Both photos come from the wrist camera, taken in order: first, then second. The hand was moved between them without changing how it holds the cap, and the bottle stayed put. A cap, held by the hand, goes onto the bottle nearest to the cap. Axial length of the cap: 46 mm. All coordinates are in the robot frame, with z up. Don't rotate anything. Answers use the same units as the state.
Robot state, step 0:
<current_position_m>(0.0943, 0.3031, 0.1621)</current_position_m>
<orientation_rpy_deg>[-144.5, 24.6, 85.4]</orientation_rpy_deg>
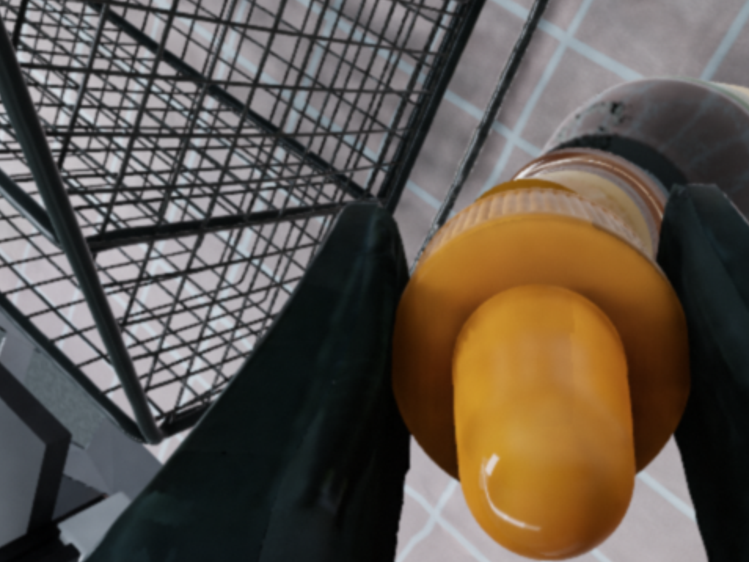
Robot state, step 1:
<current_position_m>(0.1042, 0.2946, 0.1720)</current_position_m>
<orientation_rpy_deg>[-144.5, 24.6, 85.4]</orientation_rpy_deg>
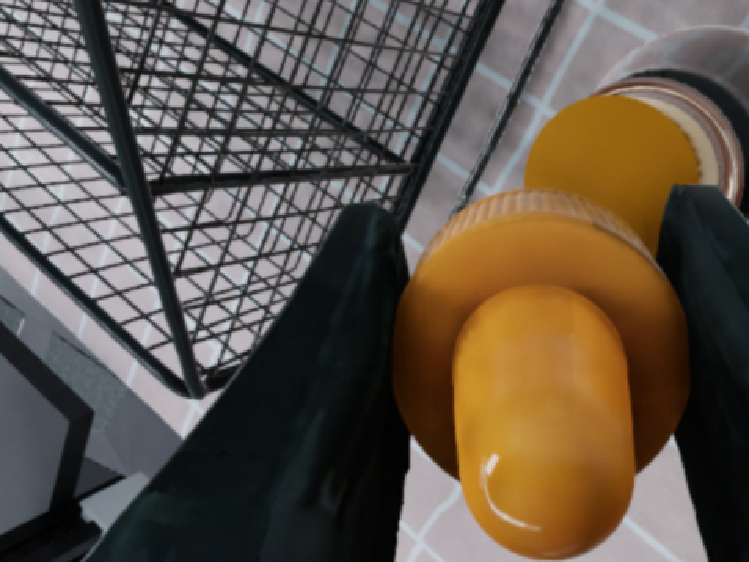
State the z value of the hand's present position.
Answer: 0.1720 m
